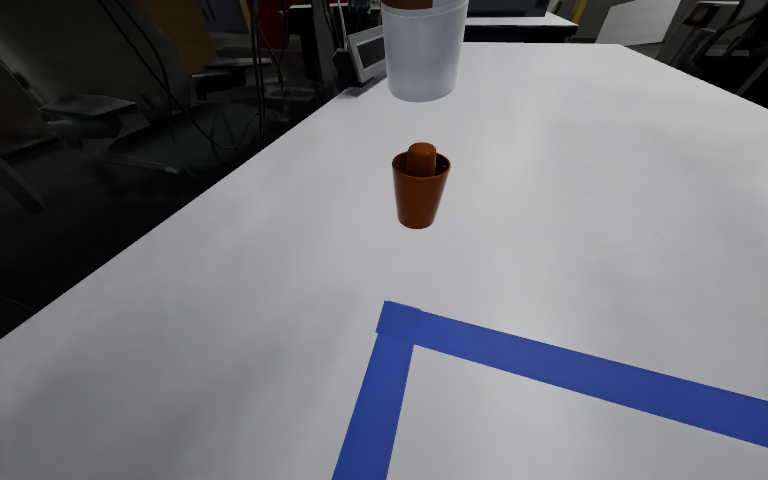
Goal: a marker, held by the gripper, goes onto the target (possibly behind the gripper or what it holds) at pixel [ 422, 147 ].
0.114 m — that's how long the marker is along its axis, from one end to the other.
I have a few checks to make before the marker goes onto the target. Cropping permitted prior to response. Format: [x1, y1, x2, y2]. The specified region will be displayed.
[300, 0, 540, 240]
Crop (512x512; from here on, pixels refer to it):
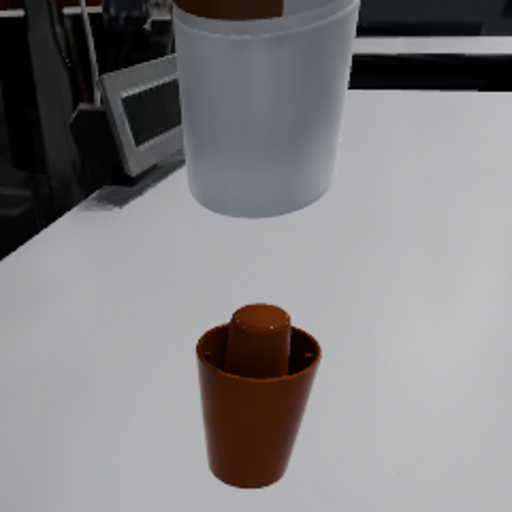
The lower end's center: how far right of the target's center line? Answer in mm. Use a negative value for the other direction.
-1.7
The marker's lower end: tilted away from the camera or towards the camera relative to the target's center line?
away
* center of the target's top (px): [261, 314]
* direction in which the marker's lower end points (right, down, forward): [0.11, 0.50, 0.86]
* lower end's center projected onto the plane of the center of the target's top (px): [249, 314]
